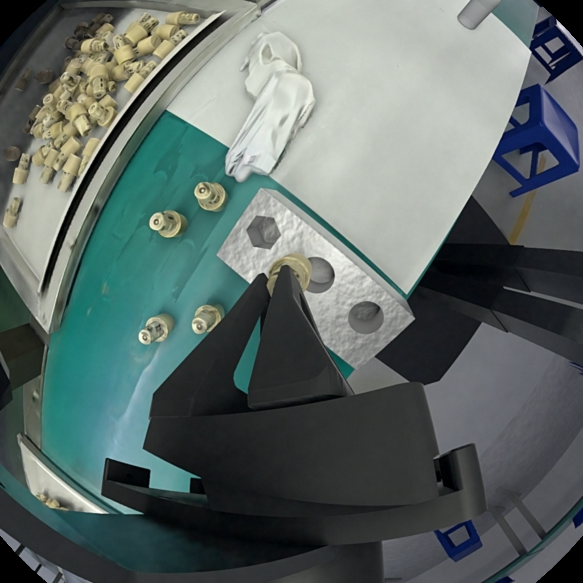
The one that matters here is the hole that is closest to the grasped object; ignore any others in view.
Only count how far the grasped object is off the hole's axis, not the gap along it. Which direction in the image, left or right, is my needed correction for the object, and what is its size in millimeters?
Right, 11 mm

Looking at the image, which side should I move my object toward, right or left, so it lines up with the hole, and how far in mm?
Right, 11 mm

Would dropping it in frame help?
Yes

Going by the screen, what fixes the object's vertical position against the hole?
Bring it lower

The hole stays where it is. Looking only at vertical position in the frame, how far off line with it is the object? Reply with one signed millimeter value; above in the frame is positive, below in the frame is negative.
+6 mm
